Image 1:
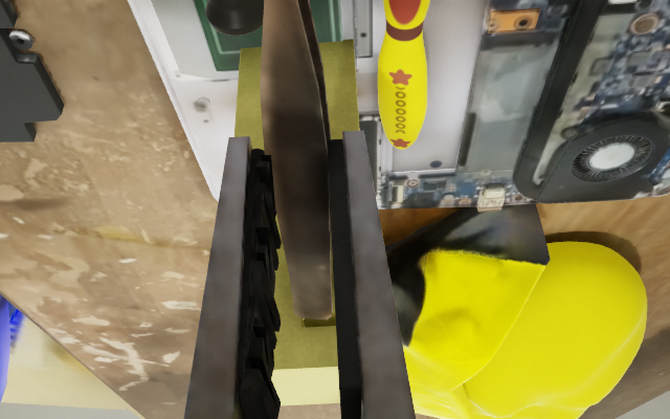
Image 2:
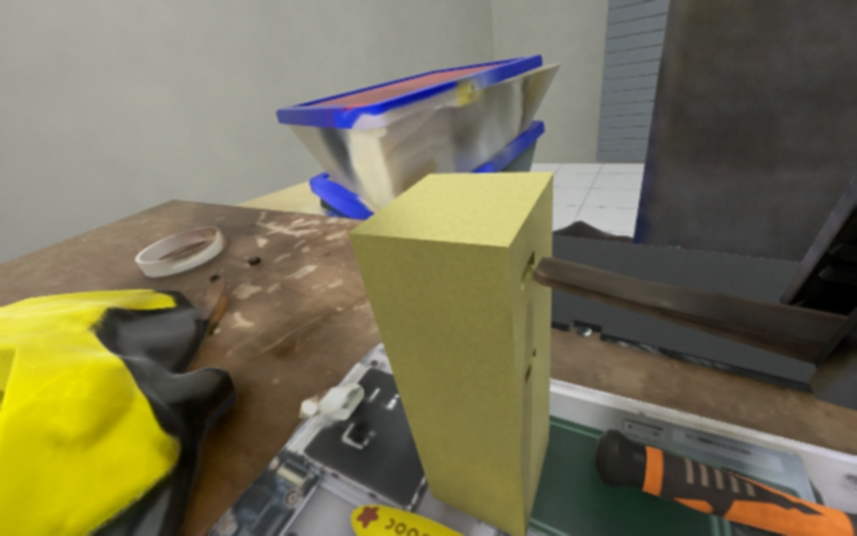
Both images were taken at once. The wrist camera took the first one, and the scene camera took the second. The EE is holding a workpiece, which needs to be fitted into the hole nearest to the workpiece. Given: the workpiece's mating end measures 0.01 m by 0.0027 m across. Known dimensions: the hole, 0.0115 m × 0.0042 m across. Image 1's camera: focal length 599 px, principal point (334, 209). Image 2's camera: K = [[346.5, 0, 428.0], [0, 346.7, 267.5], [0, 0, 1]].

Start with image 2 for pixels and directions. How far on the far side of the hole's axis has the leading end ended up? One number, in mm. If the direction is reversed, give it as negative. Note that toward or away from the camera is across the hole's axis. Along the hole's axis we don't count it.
+2.1

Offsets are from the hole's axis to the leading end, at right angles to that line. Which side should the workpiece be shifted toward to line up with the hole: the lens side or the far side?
the lens side
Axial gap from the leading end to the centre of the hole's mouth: 1.5 mm

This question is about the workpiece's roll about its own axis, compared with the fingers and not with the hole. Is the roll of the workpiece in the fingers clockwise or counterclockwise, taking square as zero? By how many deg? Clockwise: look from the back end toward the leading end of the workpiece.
8° clockwise
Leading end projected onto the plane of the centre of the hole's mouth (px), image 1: (314, 317)
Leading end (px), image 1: (313, 315)
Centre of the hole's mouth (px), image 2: (528, 270)
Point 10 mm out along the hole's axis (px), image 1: (319, 304)
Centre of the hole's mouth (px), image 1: (322, 319)
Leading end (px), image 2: (537, 267)

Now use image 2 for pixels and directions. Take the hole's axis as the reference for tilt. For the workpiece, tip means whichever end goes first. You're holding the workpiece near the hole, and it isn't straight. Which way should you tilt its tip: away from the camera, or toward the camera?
away

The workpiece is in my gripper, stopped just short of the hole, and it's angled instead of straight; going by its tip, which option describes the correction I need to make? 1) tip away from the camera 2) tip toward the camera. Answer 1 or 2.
1
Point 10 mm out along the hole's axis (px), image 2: (576, 275)
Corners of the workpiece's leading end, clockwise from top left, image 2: (543, 255), (541, 264), (530, 281), (532, 272)

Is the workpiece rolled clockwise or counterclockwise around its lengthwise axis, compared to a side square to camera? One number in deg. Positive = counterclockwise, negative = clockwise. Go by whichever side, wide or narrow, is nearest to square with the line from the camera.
+28

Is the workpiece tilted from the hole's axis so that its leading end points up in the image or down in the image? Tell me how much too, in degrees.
7° up

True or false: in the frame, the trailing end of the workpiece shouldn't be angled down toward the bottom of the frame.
True

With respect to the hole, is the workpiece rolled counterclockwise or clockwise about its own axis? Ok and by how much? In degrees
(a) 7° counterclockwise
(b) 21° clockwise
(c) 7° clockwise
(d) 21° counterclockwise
c

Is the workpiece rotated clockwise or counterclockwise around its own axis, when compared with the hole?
Clockwise
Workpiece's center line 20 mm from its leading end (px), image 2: (636, 291)
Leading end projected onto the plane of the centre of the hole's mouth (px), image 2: (530, 267)
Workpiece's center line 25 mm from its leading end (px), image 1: (309, 264)
